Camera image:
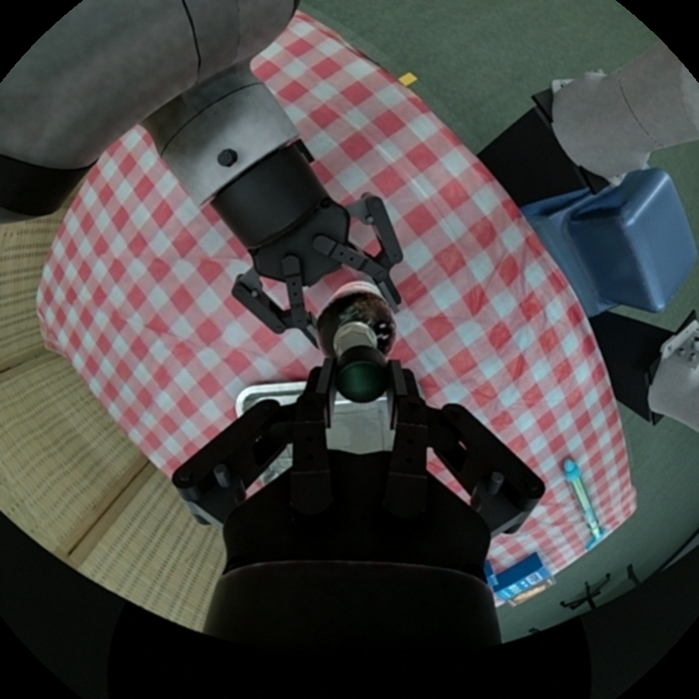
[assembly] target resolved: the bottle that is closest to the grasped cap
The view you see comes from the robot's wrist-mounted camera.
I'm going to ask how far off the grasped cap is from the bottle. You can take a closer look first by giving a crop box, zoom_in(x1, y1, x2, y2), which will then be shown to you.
zoom_in(310, 320, 410, 420)
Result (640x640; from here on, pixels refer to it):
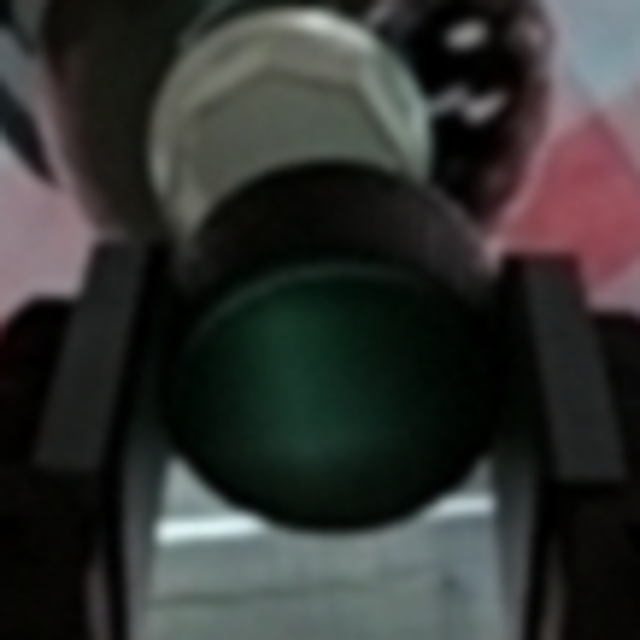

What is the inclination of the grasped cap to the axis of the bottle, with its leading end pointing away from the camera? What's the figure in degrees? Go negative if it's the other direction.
-11

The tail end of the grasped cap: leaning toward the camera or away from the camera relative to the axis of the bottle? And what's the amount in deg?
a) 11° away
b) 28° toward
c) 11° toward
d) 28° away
a

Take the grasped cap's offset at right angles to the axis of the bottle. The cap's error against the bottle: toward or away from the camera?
Away

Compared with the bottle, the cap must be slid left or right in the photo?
Left

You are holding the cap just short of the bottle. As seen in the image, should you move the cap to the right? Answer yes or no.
No
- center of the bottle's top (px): [286, 189]
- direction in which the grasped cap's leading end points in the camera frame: [0.05, -0.46, 0.89]
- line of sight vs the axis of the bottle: 16°
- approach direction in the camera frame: [0.04, -0.28, 0.96]
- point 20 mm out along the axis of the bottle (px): [281, 255]
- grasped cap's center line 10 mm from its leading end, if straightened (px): [334, 341]
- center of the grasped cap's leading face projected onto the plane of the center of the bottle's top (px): [334, 265]
